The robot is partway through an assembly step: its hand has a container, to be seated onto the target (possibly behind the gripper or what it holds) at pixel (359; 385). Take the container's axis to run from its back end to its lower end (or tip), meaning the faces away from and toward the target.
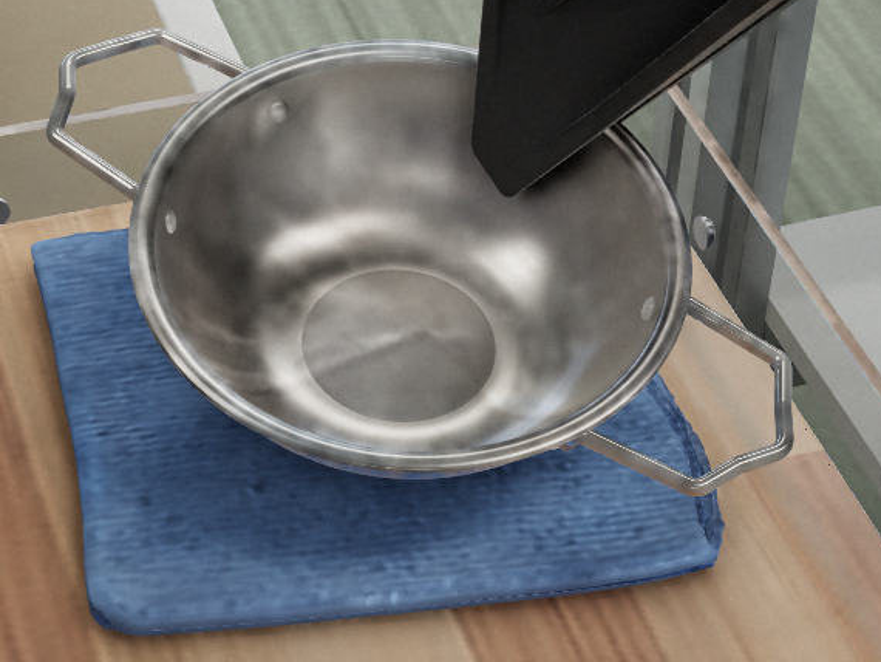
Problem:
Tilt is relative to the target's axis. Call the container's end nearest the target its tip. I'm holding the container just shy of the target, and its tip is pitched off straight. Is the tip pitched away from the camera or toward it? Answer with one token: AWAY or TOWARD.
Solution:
AWAY
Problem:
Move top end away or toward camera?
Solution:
away
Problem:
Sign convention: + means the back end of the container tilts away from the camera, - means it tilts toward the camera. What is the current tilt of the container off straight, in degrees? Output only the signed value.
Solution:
-9
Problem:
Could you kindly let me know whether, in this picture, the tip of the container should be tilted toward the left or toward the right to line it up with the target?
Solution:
The tip should be tilted toward the right.
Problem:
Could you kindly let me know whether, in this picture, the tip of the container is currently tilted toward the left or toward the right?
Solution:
The tip is tilted toward the left.
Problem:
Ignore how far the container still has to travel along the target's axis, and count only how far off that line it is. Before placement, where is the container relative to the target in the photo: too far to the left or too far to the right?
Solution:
It's too far to the right.
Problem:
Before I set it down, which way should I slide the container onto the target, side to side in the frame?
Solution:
Left
